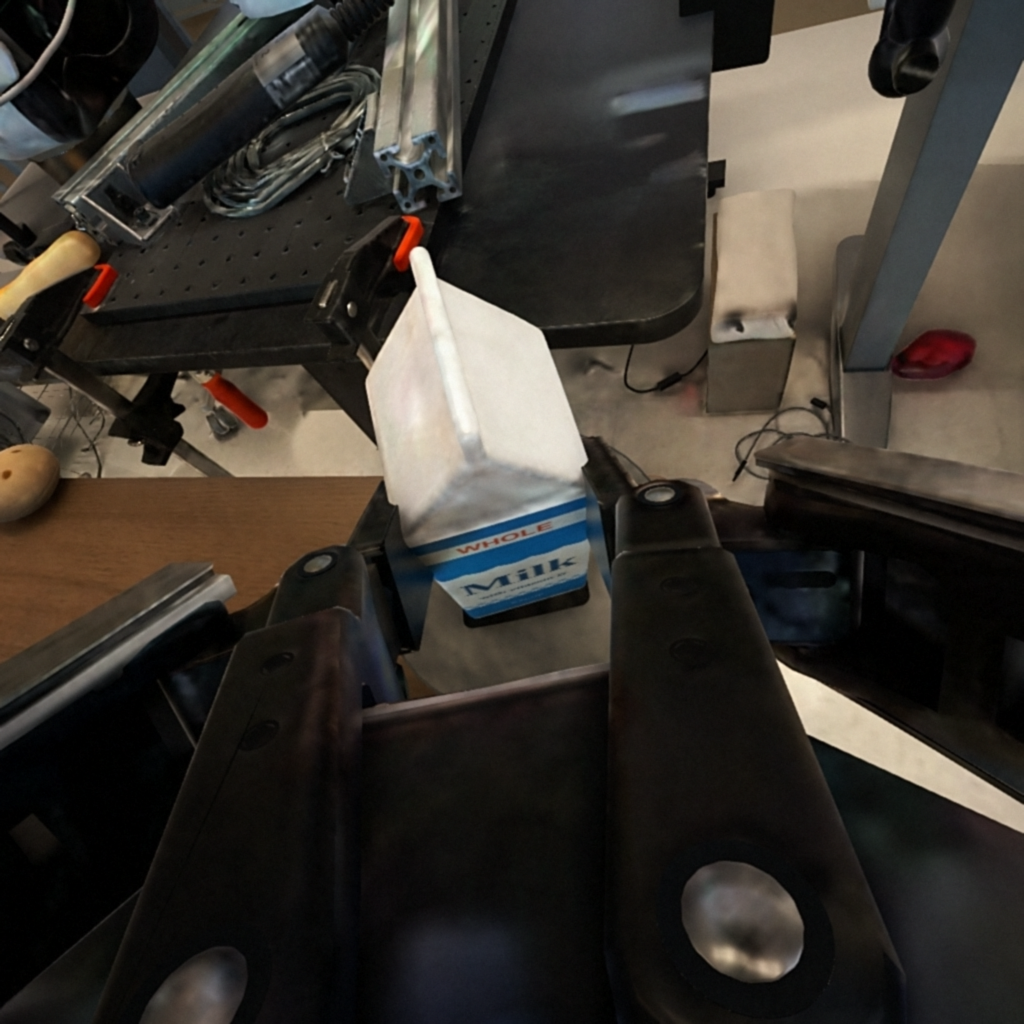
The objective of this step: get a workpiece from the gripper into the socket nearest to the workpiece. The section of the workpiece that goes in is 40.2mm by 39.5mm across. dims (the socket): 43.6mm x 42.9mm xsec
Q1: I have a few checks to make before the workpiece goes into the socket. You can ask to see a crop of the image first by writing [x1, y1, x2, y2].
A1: [70, 270, 570, 770]
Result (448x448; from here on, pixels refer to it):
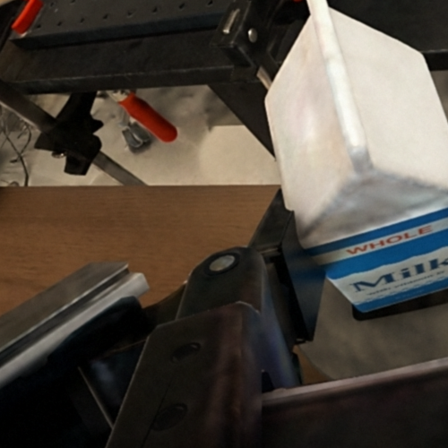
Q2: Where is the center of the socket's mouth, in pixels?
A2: (401, 256)
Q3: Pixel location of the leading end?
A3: (397, 248)
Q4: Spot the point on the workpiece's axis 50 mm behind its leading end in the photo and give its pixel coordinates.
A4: (377, 193)
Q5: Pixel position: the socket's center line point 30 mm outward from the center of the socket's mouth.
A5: (376, 222)
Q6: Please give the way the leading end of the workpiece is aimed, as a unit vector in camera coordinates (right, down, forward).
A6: [0.11, 0.36, 0.93]
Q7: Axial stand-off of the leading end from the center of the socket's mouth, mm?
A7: 6.3 mm
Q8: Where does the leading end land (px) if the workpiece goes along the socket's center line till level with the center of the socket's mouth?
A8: (402, 254)
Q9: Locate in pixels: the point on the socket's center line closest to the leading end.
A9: (397, 249)
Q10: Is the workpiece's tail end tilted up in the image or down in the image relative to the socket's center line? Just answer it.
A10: Down
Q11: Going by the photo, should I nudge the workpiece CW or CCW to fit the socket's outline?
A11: Nudge it 7.1° CW.
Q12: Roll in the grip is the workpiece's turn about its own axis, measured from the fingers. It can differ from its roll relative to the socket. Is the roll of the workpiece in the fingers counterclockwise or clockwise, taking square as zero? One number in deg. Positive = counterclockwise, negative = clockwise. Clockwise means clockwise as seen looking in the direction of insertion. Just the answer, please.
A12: 5.4
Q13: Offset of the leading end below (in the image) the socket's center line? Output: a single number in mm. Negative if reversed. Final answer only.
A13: -0.5
